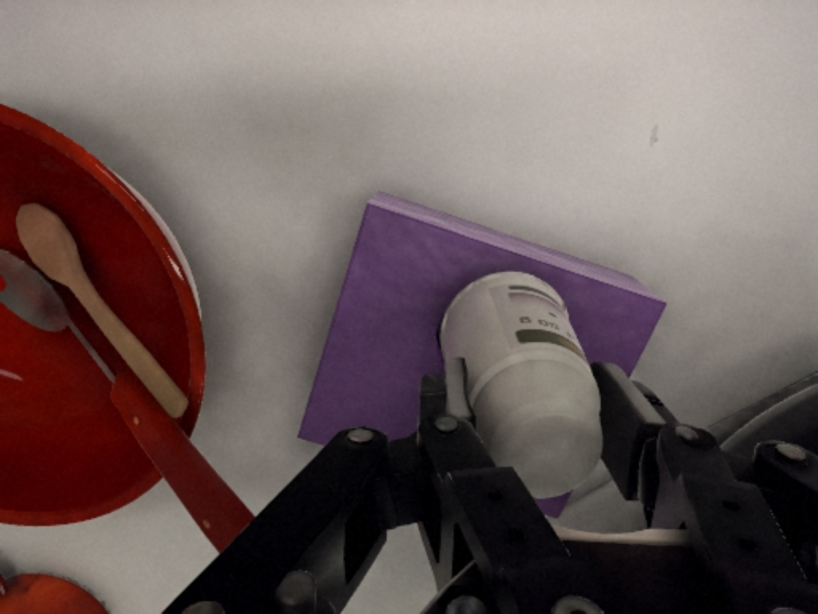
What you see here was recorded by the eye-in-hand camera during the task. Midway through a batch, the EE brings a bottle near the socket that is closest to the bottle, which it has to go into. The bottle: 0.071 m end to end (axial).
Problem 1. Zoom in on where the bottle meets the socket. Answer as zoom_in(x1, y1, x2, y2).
zoom_in(310, 140, 700, 530)
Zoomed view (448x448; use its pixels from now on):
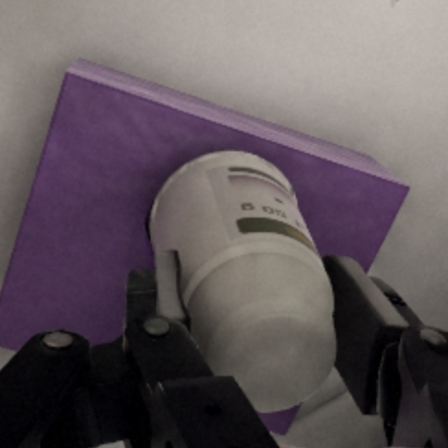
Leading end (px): (222, 221)
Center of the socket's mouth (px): (216, 237)
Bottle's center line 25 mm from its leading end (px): (235, 259)
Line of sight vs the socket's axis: 23 deg
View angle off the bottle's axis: 26 deg
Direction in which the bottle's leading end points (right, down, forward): [0.02, -0.37, 0.93]
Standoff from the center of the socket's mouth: 4.4 mm
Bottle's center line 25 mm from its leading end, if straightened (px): (232, 254)
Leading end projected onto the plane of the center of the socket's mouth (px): (221, 216)
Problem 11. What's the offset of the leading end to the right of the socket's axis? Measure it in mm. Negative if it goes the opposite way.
3.1
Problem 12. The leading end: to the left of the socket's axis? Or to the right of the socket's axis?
Right
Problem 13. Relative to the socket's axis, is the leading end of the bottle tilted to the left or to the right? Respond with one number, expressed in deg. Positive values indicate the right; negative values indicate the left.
-1
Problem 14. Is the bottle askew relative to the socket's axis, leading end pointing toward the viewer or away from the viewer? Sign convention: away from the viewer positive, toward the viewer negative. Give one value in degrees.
-4
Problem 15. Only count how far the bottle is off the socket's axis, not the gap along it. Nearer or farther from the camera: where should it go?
farther
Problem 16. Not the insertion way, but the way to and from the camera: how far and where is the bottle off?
6.3 mm too close to the camera
